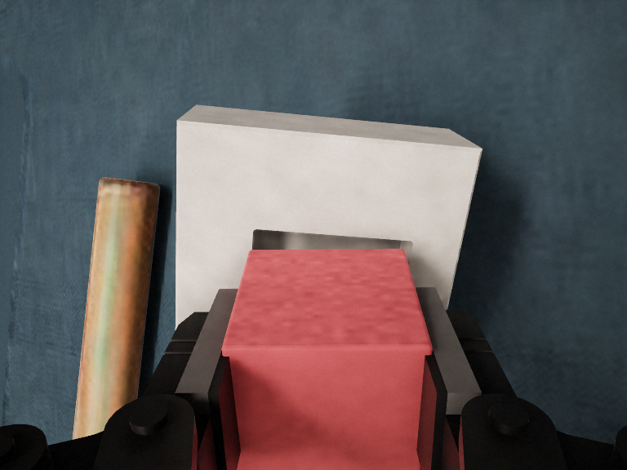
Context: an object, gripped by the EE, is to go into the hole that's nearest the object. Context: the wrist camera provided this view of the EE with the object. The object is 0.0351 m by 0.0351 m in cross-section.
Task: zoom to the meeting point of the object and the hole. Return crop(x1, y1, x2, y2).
crop(160, 180, 440, 460)
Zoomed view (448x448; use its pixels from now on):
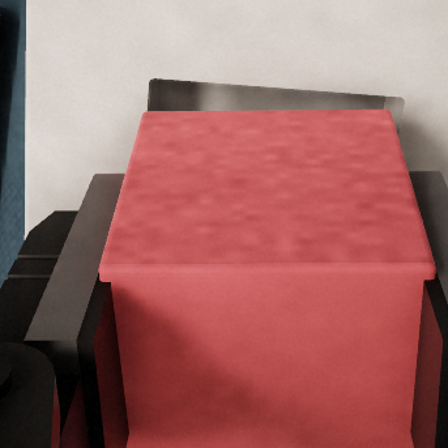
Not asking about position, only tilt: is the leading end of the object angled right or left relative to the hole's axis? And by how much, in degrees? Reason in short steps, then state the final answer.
Leading end at (267,212)
30 mm back along its center line: (267,359)
If it were straight, that would be at (286,340)
The difference has a component of 21.0 px left
At about 8.53 px/mm, that's 21.0 / 8.53 = 2.5 mm
Its rear end leans asin(2.5 / 30) = 5° that way, so its leading end points right
Answer: Right, 5 deg
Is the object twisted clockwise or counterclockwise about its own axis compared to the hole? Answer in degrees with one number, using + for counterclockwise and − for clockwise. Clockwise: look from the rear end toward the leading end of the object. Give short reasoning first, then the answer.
Across its leading end, its midline runs from (150,212) to (384,211)
Matched to the hole, that would run from (150,200) to (382,223)
So it's rolled about 7° counterclockwise
Answer: +7
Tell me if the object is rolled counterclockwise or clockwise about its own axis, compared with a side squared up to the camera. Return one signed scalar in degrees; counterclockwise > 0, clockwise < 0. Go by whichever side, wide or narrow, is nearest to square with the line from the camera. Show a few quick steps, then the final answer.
Across its leading end, its midline runs from (150,212) to (384,211)
Square to the camera, that would run from (150,212) to (384,212)
So it's rolled about 0°
Answer: 0
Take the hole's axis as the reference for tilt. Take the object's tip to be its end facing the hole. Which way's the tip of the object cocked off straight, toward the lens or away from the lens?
Toward
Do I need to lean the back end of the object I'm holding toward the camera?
Yes.
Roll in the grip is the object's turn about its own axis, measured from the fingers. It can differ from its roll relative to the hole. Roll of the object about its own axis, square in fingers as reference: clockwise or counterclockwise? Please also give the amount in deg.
0 deg
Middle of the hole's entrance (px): (264,201)
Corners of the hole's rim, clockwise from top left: (149,77), (405,97), (366,310), (135,298)
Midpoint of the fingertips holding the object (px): (267,257)
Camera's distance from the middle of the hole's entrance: 12.9 cm
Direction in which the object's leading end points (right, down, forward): [0.02, -0.44, 0.90]
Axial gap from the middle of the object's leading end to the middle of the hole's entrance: 2.7 mm
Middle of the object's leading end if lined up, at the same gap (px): (266,210)
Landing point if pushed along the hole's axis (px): (265,203)
